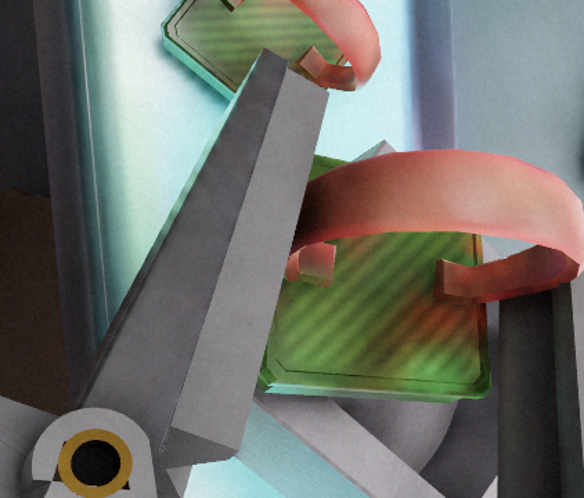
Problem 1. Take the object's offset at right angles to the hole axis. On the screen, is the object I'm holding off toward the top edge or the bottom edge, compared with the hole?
top

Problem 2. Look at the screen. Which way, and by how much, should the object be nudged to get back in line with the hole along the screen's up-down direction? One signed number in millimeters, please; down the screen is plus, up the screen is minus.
+17.9 mm

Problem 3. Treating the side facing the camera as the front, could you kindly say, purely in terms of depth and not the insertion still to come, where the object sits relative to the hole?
In front of it

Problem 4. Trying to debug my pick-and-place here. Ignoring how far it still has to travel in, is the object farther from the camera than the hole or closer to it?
Closer

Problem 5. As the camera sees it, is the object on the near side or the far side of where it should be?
the near side

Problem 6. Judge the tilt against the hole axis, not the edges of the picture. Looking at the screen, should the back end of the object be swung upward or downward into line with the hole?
downward

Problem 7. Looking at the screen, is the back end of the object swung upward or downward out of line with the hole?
upward

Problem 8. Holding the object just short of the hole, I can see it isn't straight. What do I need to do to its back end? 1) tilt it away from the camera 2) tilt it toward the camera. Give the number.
1

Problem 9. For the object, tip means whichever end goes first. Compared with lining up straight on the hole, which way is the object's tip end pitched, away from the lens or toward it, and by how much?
Away from the lens, 2°

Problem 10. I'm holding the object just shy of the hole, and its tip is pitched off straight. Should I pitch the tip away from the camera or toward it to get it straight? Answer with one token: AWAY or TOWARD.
TOWARD

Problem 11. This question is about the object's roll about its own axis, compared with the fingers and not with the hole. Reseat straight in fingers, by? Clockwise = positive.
+17°

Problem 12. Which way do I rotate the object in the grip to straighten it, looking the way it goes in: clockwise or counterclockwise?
clockwise

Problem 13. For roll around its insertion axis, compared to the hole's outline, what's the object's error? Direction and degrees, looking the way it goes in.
Counterclockwise 34°

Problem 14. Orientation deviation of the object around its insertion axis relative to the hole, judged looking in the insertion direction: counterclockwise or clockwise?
counterclockwise
